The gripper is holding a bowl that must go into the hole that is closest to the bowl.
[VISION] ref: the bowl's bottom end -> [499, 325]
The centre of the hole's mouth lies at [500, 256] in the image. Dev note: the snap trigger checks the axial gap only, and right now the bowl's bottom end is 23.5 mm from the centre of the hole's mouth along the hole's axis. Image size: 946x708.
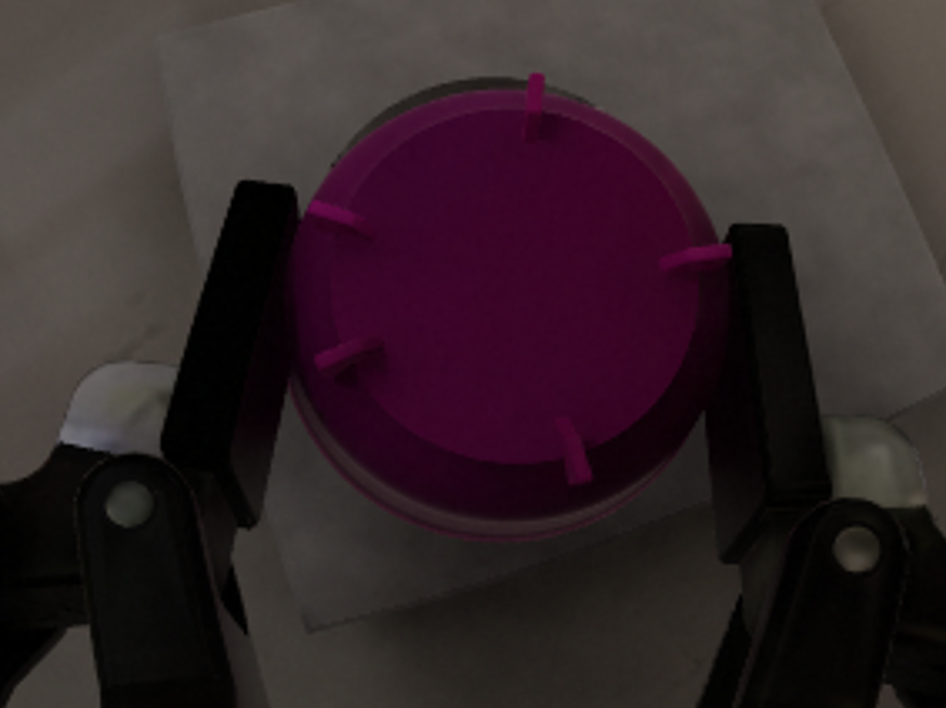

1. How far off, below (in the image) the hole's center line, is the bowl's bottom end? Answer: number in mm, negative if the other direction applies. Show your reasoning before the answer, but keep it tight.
Bottom at [499, 325], hole at [500, 256]
Gap along the axis ≈ 23.5 mm
Pushed straight in, it lands at [488, 345]
Its miss has a component of 89.6 px toward the bottom of the picture
Scale that way ≈ 6.01 px/mm
Offset = 89.6 / 6.01 = 14.9 mm
Answer: +14.9
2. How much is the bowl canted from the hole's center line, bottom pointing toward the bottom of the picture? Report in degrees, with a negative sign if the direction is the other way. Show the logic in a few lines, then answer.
Bottom at [499, 325]
30 mm back along its center line: [515, 282]
If it were straight, that would be at [519, 289]
The difference has a component of 6.5 px toward the top of the picture
At about 9.03 px/mm, that's 6.5 / 9.03 = 0.7 mm
Its rear end leans asin(0.7 / 30) = 1° that way, so its bottom points toward the bottom of the picture
Answer: +1
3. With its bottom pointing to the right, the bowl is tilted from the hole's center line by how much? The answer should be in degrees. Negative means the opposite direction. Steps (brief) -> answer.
Bottom at [499, 325]
30 mm back along its center line: [515, 282]
If it were straight, that would be at [519, 289]
The difference has a component of 4.4 px to the left
At about 9.32 px/mm, that's 4.4 / 9.32 = 0.5 mm
Its rear end leans asin(0.5 / 30) = 1° that way, so its bottom points to the right
Answer: +1
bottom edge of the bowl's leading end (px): [497, 541]
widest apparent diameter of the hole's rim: 385 px
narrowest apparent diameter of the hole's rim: 369 px
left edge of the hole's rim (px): [305, 245]
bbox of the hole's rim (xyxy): [304, 77, 689, 449]
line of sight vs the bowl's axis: 10 degrees
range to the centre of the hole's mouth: 16.1 cm
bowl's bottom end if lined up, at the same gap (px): [512, 222]
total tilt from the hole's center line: 2 degrees
